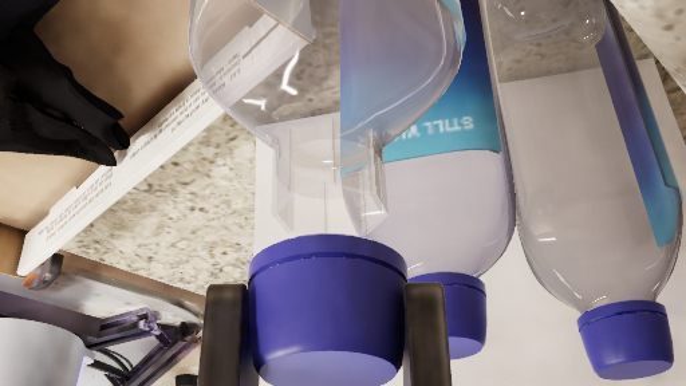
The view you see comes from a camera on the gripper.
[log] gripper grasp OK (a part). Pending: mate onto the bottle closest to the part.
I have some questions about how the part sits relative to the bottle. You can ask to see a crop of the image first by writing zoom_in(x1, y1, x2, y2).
zoom_in(110, 26, 470, 386)
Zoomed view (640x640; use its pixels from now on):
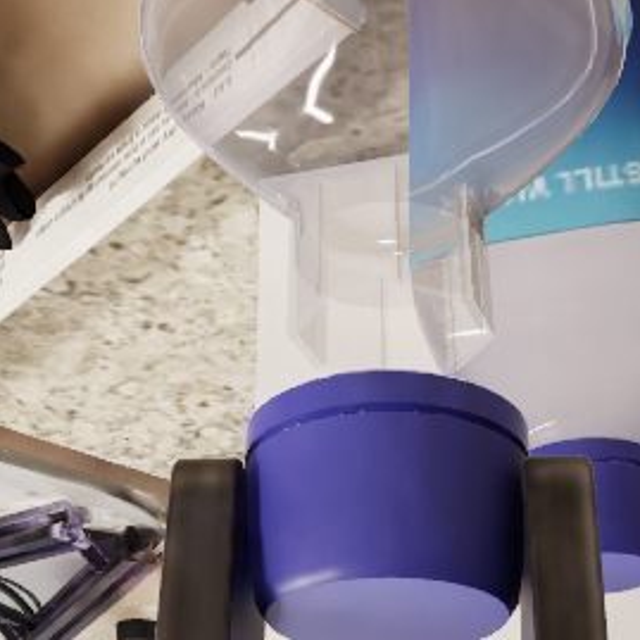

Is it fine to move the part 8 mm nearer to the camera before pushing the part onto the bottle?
No. That move goes the wrong way. Shift the part 8 mm further from the camera. Then push it straight on.

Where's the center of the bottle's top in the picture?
(391, 336)

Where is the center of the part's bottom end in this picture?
(387, 431)

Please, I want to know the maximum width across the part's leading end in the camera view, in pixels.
281 px

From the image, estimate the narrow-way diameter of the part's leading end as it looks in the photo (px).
125 px

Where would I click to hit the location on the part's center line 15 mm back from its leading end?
(387, 558)

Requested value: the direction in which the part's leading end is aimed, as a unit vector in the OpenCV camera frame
[-0.01, -0.84, 0.54]

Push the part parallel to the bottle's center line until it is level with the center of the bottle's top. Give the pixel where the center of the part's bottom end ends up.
(384, 304)
